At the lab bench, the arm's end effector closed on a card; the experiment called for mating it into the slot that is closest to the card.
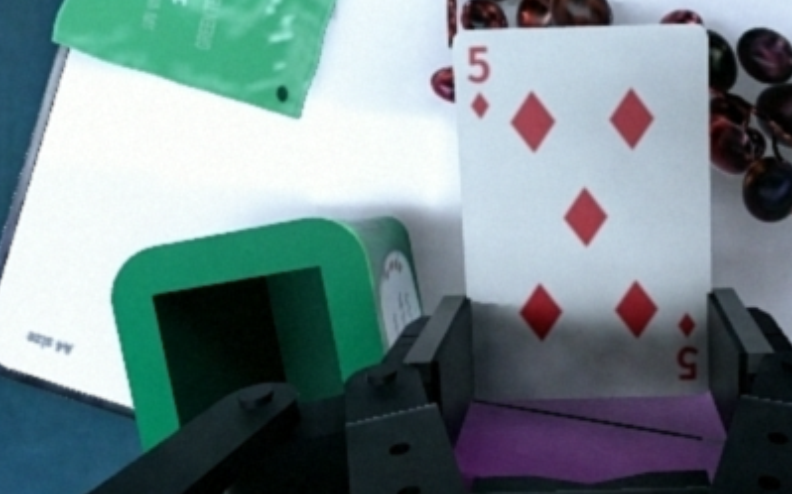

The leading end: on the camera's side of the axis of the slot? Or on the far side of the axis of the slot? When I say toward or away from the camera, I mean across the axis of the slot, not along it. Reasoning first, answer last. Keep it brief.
Leading end at (592, 397), slot at (587, 419)
Gap along the axis ≈ 8.2 mm
Pushed straight in, it lands at (586, 431)
Its miss has a component of 12.4 px towards the camera
Scale that way ≈ 1.84 px/mm
Offset = 12.4 / 1.84 = 6.7 mm
So: camera's side
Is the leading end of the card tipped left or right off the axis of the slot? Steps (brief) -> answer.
Leading end at (592, 397)
50 mm back along its center line: (585, 185)
If it were straight, that would be at (628, 187)
The difference has a component of 42.6 px left
At about 4.39 px/mm, that's 42.6 / 4.39 = 9.7 mm
Its back end leans asin(9.7 / 50) = 11° that way, so its leading end points right
So: right
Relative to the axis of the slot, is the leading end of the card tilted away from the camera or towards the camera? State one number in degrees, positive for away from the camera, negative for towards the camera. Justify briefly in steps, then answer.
If it were straight, the card would be seen about 68° from end-on
It's seen about 64° from end-on
Its back end leans 68 - 64 = 4° towards the camera, so its leading end points away from the camera
So: 4
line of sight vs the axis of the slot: 66°
